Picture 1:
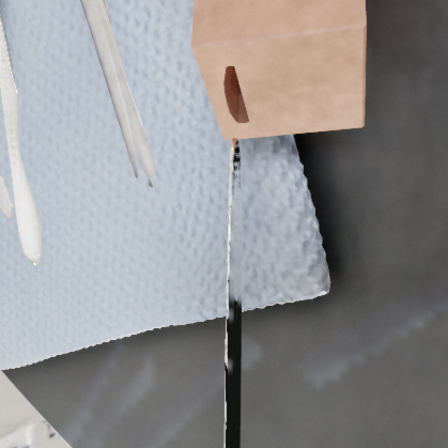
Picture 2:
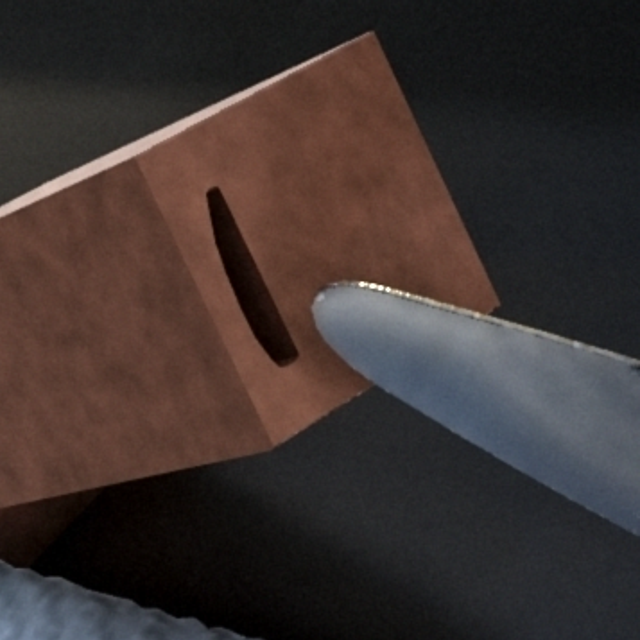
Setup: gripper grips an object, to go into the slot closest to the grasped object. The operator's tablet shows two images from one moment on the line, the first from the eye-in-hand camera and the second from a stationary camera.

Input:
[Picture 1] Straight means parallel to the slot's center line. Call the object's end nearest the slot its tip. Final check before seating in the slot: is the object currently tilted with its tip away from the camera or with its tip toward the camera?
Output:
It is tilted with its tip 31° toward the camera.
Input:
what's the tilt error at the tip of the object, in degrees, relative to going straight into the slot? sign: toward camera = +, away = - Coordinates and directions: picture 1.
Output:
+31°
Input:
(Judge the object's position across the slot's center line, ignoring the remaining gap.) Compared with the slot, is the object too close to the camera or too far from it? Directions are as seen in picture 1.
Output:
Too far
